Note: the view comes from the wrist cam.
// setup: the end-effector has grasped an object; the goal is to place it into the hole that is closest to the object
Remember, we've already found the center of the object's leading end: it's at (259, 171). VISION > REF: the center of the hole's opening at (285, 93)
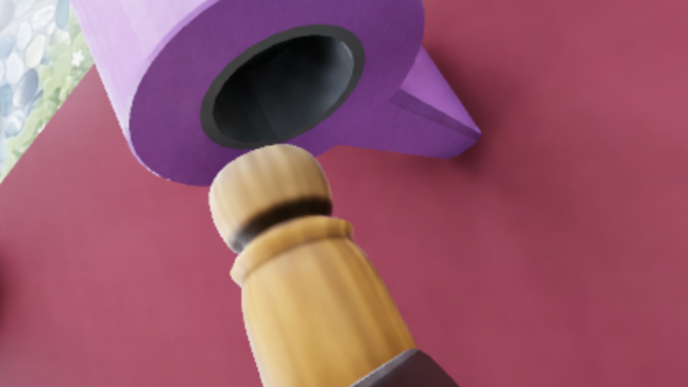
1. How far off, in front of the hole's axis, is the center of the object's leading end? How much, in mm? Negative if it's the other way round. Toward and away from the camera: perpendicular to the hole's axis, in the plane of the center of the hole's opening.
-3.6
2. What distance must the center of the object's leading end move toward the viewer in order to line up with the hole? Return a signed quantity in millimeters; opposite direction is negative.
3.6
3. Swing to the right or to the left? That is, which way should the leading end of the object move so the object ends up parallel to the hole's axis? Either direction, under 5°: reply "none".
none
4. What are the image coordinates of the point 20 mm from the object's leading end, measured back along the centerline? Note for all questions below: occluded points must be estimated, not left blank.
(306, 286)
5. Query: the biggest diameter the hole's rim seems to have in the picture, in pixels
155
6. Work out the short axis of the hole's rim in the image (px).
86
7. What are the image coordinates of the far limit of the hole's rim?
(300, 128)
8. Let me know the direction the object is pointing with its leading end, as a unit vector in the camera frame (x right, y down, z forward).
[-0.38, -0.85, 0.36]
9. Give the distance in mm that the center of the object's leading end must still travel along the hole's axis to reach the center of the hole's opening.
8.2 mm
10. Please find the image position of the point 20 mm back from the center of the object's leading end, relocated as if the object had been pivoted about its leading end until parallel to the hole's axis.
(314, 282)
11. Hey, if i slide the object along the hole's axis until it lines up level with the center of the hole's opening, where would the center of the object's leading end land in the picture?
(239, 131)
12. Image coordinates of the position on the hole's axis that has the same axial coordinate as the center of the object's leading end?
(307, 134)
